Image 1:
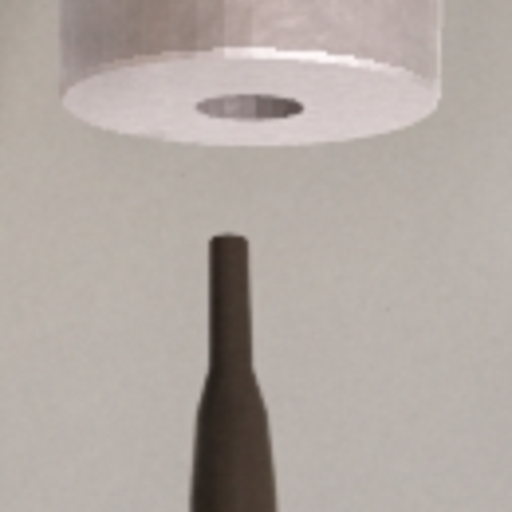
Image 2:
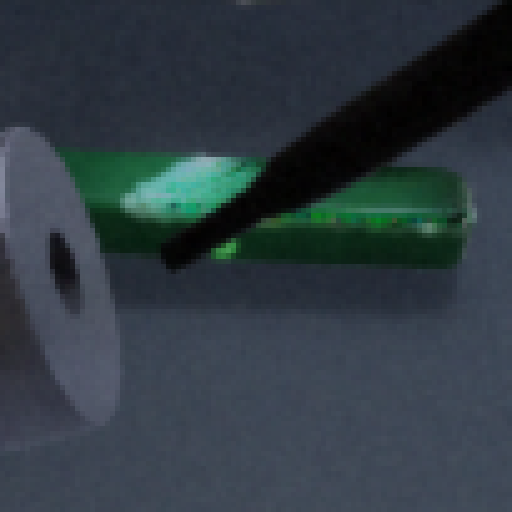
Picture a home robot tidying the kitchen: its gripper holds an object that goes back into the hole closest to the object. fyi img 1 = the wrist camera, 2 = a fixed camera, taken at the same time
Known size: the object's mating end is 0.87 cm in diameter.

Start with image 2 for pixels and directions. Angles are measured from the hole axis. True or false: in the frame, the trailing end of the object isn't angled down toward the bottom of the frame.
True
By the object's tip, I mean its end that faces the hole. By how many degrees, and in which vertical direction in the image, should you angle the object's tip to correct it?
14° up
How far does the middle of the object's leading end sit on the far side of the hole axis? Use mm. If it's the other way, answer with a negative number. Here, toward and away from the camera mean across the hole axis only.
-1
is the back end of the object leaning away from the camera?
no
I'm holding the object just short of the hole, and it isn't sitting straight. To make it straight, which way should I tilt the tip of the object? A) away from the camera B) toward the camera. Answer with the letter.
B
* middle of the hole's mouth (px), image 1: (249, 108)
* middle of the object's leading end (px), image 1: (229, 243)
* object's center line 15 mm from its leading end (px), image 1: (231, 388)
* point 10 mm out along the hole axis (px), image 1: (249, 213)
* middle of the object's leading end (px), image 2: (168, 258)
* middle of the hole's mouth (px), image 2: (66, 274)
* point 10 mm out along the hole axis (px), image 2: (145, 251)
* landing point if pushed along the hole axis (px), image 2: (67, 288)
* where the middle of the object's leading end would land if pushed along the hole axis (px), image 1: (229, 108)
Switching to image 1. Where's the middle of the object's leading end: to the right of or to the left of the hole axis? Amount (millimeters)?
2 mm left
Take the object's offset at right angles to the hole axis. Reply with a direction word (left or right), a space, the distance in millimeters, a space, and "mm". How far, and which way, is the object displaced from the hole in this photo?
left 2 mm
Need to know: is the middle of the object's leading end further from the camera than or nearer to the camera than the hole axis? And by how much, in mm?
0 mm
